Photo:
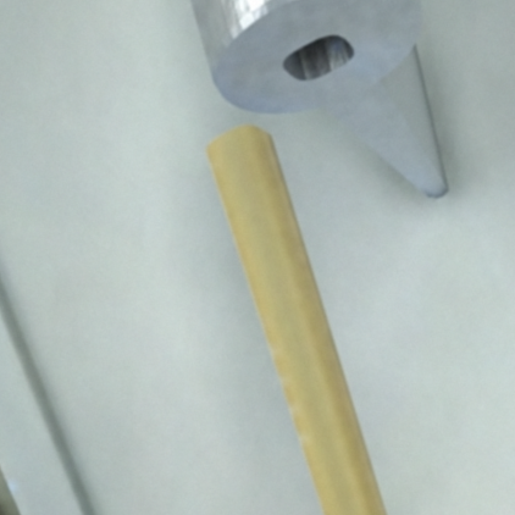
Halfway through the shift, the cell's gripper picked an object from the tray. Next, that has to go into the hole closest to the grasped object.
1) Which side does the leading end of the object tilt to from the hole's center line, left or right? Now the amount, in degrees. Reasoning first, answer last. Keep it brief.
Leading end at (238, 141)
20 mm back along its center line: (310, 372)
If it were straight, that would be at (303, 374)
The difference has a component of 8.0 px right
At about 11.12 px/mm, that's 8.0 / 11.12 = 0.7 mm
Its tail end leans asin(0.7 / 20) = 2° that way, so its leading end points left
Answer: 2° left
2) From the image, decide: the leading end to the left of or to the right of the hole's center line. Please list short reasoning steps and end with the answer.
Leading end at (238, 141), hole at (318, 59)
Gap along the axis ≈ 6.1 mm
Pushed straight in, it lands at (216, 63)
Its miss has a component of 100.2 px left
Scale that way ≈ 11.72 px/mm
Offset = 100.2 / 11.72 = 8.5 mm
Answer: Left
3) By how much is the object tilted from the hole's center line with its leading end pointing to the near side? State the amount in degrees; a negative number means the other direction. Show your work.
If it were straight, the object would be seen about 69° from end-on
It's seen about 67° from end-on
Its tail end leans 69 - 67 = 2° to the near side, so its leading end points to the far side
Answer: -2
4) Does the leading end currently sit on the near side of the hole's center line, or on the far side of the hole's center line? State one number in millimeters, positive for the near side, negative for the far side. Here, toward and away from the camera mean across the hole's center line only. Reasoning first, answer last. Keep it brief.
Leading end at (238, 141), hole at (318, 59)
Gap along the axis ≈ 6.1 mm
Pushed straight in, it lands at (216, 63)
Its miss has a component of 25.4 px to the near side
Scale that way ≈ 6.22 px/mm
Offset = 25.4 / 6.22 = 4.1 mm
Answer: 4.1
